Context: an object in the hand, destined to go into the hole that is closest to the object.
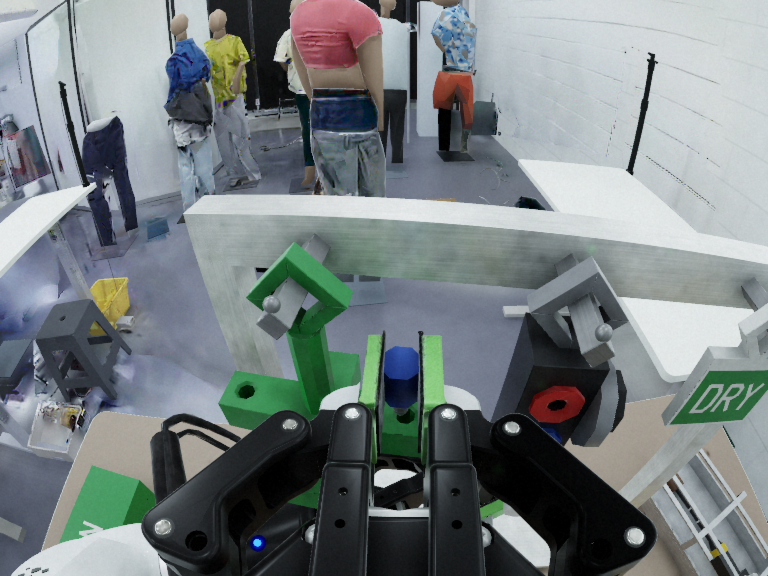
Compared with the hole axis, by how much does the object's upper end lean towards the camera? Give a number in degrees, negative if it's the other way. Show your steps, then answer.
Bottom at (400, 412)
30 mm back along its center line: (401, 374)
If it were straight, that would be at (401, 369)
The difference has a component of 4.7 px closer to the camera
At about 1.94 px/mm, that's 4.7 / 1.94 = 2.4 mm
Its upper end leans asin(2.4 / 30) = 5° that way, so its bottom points farther from the camera
Answer: 5

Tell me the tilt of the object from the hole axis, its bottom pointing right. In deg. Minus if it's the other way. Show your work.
Bottom at (400, 412)
30 mm back along its center line: (401, 374)
If it were straight, that would be at (401, 369)
The difference has a component of 0.3 px left
At about 2.56 px/mm, that's 0.3 / 2.56 = 0.1 mm
Its upper end leans asin(0.1 / 30) = 0° that way
Answer: 0

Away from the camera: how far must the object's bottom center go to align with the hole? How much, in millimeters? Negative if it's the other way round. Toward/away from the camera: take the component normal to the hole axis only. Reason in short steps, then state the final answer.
Bottom at (400, 412), hole at (405, 414)
Gap along the axis ≈ 11.2 mm
Pushed straight in, it lands at (400, 425)
Its miss has a component of 11.5 px closer to the camera
Scale that way ≈ 1.72 px/mm
Offset = 11.5 / 1.72 = 6.7 mm
Answer: 6.7

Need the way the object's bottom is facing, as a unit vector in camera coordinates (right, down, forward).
[0.03, 0.74, 0.67]

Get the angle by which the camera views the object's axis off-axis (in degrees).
30

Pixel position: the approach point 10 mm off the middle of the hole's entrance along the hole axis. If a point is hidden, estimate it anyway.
(405, 402)

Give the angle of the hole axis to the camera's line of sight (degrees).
34

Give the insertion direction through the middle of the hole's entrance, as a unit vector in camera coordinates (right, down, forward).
[0.02, 0.79, 0.61]
